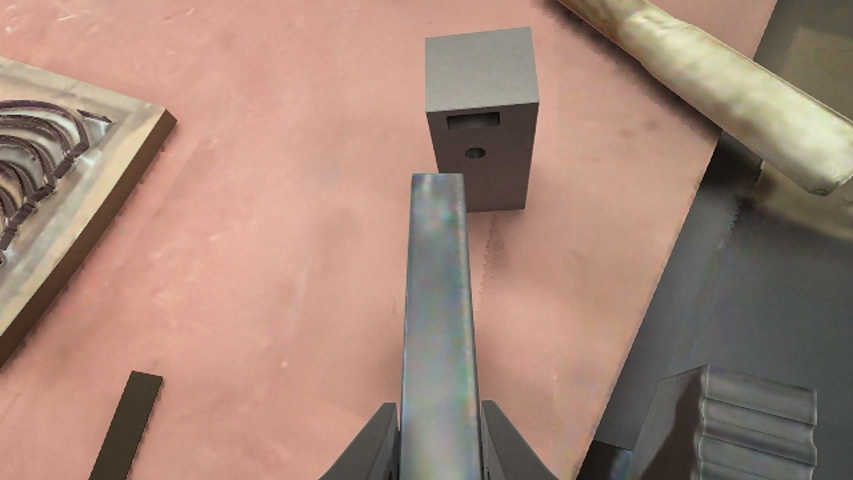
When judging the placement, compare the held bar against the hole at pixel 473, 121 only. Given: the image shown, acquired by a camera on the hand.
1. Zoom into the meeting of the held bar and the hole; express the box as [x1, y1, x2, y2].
[270, 70, 590, 390]
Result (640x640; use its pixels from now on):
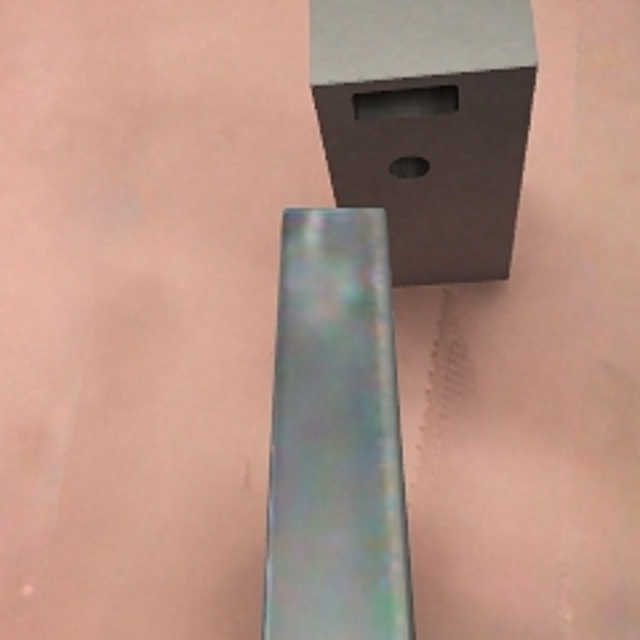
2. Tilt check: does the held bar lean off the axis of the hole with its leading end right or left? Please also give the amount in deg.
0.6° left
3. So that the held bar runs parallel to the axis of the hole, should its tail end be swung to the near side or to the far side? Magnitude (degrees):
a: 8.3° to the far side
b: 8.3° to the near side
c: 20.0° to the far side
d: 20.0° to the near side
c
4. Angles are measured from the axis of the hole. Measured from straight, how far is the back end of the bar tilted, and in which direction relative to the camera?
20.0°, toward the camera
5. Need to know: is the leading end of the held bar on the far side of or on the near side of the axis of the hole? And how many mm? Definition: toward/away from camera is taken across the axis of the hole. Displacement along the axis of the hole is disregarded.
3.8 mm to the far side
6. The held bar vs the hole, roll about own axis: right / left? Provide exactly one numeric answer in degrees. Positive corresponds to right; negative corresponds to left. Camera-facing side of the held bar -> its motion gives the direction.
6.7
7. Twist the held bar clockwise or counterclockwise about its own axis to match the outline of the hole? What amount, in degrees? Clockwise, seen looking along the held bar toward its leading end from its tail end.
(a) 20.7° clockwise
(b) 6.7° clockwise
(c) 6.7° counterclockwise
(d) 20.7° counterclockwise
c
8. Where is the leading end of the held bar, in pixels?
(334, 221)
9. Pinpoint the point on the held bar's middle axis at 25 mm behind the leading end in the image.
(335, 316)
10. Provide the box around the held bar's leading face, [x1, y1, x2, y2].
[281, 204, 386, 237]
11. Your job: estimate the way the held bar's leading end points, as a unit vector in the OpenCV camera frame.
[0.01, -0.74, 0.68]
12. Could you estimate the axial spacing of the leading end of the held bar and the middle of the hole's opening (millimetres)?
23.3
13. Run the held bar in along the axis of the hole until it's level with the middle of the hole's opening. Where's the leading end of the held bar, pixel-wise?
(332, 118)
